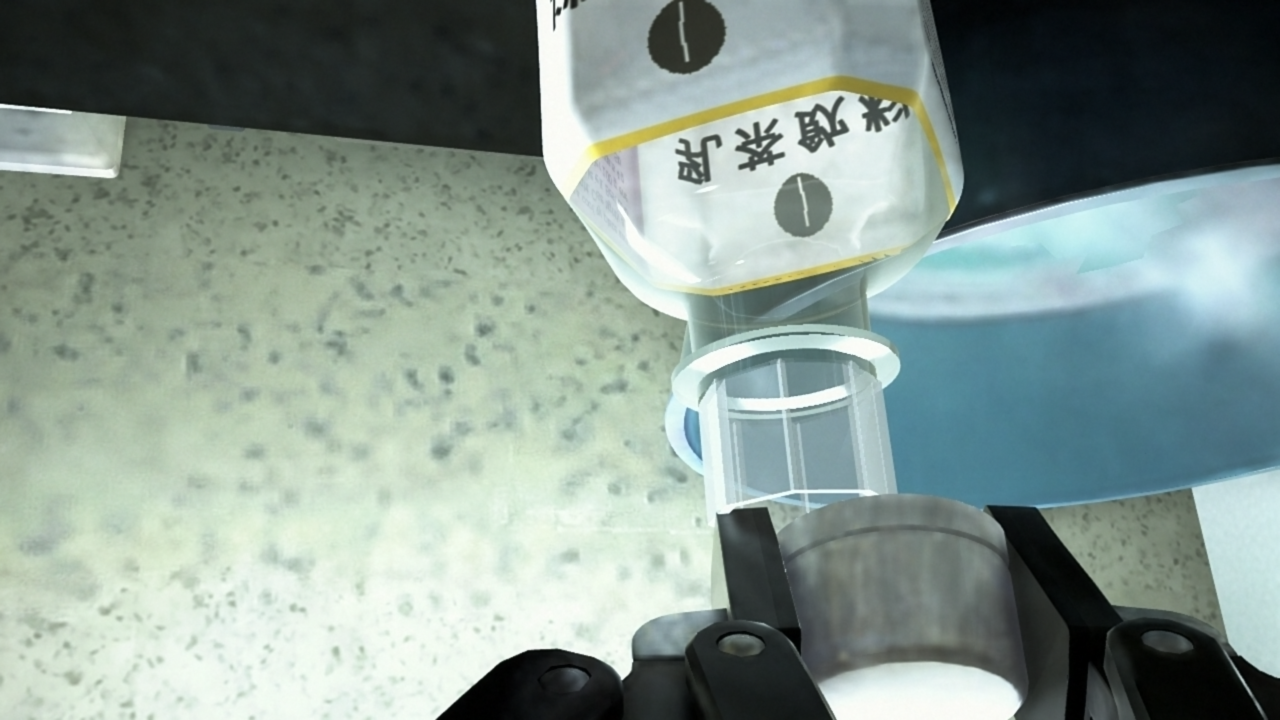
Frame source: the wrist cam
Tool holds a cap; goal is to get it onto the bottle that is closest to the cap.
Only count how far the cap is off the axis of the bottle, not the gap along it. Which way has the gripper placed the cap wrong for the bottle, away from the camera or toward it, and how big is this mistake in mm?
Toward the camera, 2.5 mm.
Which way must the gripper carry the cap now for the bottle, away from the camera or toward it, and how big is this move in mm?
Away from the camera, 2.5 mm.
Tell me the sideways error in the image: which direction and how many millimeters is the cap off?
Right, 10.4 mm
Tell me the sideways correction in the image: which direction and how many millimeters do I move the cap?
Left, 10.4 mm
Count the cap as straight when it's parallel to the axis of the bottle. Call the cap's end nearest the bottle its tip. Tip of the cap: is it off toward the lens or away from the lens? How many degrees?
Away from the lens, 13°
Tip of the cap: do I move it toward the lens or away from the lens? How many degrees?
Toward the lens, 13°
